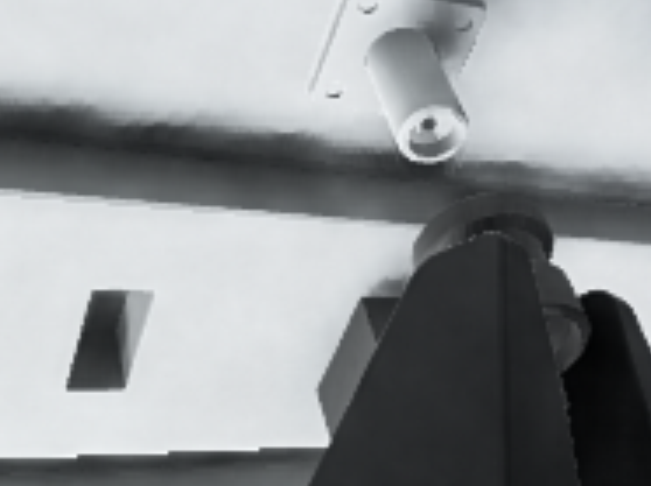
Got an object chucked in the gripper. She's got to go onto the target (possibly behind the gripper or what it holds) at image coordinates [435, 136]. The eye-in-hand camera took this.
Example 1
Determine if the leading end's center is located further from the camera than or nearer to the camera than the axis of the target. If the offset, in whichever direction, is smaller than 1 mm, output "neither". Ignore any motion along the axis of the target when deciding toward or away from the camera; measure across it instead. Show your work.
Leading end at (478, 240), target at (435, 136)
Gap along the axis ≈ 15.1 mm
Pushed straight on, it lands at (436, 147)
Its miss has a component of 10.7 px further from the camera
Scale that way ≈ 6.41 px/mm
Offset = 10.7 / 6.41 = 1.7 mm
Answer: further

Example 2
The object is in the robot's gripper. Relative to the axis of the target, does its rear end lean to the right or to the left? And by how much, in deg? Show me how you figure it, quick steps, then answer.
Leading end at (478, 240)
10 mm back along its center line: (508, 313)
If it were straight, that would be at (510, 312)
The difference has a component of 2.0 px to the left
At about 10.16 px/mm, that's 2.0 / 10.16 = 0.2 mm
Its rear end leans asin(0.2 / 10) = 1° that way, so its leading end points to the right
Answer: left, 1°
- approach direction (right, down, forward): [-0.34, -0.71, 0.61]
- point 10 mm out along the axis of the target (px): (462, 196)
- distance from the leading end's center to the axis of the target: 1.7 mm
